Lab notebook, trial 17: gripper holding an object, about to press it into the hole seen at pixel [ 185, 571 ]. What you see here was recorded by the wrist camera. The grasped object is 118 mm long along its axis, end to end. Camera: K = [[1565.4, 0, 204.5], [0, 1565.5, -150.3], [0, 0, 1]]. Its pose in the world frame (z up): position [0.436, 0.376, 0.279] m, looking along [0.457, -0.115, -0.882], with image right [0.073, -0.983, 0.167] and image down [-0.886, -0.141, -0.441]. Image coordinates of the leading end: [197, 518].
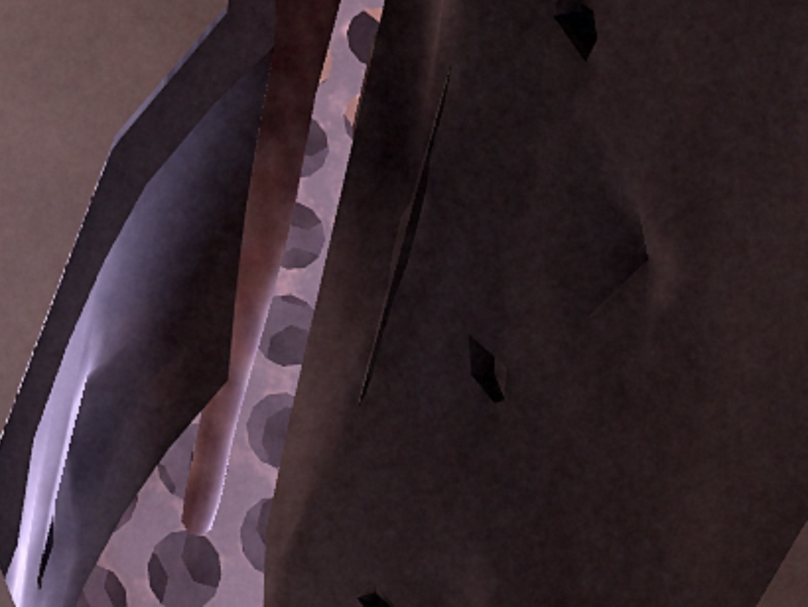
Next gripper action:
Swing the object's rear end 7.0° right and 7.1° down in the image, pivoting on its leading end. Shift the object 4 mm down in the image. Then slide it straight in.
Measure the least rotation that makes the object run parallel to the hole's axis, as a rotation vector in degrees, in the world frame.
[8, -7, 0]
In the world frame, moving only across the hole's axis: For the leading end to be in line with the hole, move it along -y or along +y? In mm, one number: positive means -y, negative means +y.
1
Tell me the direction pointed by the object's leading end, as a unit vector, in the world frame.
[-0.11, -0.13, -0.98]
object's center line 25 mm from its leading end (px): [208, 462]
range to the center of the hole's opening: 18.5 cm
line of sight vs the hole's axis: 9.1°
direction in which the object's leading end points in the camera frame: [-0.04, 0.55, 0.83]
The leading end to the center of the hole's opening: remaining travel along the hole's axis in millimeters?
Unclear from nearly end-on: probably 2 to 21 mm. A side view would settle it.
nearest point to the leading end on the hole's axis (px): [202, 567]
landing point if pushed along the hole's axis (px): [180, 525]
